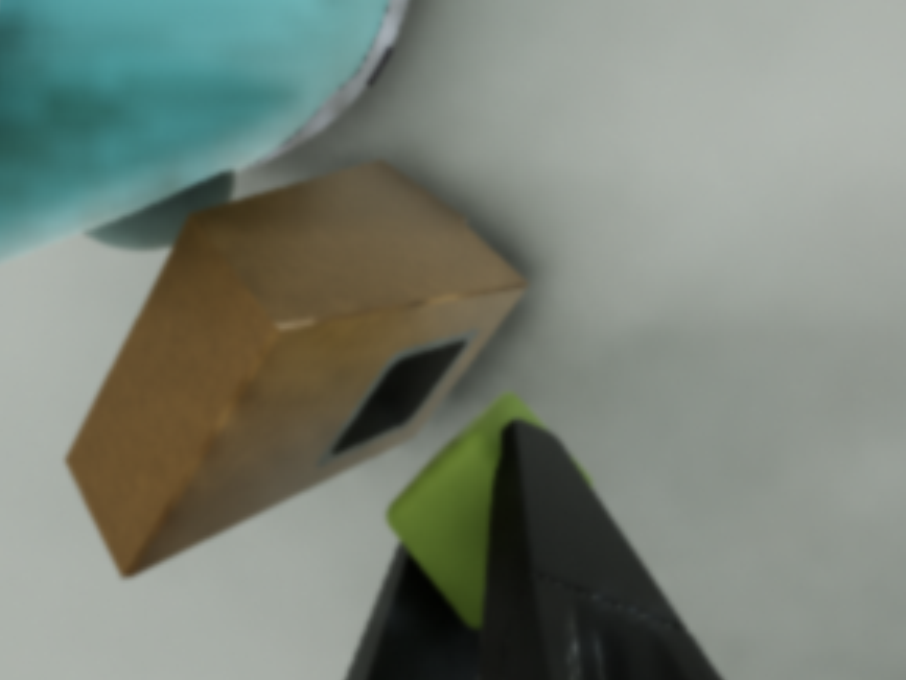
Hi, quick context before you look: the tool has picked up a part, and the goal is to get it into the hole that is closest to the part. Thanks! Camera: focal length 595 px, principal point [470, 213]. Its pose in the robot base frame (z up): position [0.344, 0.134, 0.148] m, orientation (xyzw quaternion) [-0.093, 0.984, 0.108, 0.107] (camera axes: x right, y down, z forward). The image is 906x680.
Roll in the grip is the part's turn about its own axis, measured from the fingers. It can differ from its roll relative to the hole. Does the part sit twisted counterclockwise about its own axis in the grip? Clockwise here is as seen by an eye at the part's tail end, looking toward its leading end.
No

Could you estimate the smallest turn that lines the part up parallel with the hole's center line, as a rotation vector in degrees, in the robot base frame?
[7, 9, 7]

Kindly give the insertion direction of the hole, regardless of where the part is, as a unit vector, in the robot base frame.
[0.85, -0.38, -0.37]

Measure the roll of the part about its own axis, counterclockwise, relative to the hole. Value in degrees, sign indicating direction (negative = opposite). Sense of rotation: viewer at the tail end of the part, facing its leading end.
-5

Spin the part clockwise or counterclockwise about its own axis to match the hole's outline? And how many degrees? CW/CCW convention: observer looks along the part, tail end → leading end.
Counterclockwise, 5 degrees

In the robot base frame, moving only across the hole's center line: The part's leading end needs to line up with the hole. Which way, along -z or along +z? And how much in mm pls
-z, 3.1 mm

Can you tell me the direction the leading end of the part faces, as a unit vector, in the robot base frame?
[0.83, -0.53, -0.18]

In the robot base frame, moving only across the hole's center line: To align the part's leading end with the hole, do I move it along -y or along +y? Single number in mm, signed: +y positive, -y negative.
3.2

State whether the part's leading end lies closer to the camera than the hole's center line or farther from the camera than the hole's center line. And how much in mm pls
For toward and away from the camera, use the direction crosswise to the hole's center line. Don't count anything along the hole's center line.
Unclear from this view: somewhere between 13.0 mm closer and 3.0 mm closer. I'd look again from closer, or from another side.

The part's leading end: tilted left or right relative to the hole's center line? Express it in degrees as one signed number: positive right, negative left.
0

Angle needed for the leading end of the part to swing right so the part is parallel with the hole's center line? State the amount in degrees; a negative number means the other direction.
0

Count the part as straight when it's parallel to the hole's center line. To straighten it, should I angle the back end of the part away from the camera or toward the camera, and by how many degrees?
Toward the camera, 14 degrees

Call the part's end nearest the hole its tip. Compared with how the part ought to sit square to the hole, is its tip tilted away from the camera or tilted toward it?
Toward it

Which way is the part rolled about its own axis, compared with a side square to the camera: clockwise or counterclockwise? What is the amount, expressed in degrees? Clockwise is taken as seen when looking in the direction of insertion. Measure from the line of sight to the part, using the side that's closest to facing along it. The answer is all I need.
Counterclockwise, 31 degrees

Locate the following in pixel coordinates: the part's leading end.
[448, 445]

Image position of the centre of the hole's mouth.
[402, 394]

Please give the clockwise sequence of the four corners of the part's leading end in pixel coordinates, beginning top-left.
[431, 457], [510, 384], [471, 430], [377, 517]

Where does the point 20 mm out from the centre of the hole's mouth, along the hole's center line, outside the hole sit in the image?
[464, 468]

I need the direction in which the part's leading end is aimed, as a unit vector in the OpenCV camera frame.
[-0.67, -0.71, 0.20]

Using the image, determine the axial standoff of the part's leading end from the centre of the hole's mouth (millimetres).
15.5 mm

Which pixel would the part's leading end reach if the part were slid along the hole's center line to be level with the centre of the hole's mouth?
[400, 388]
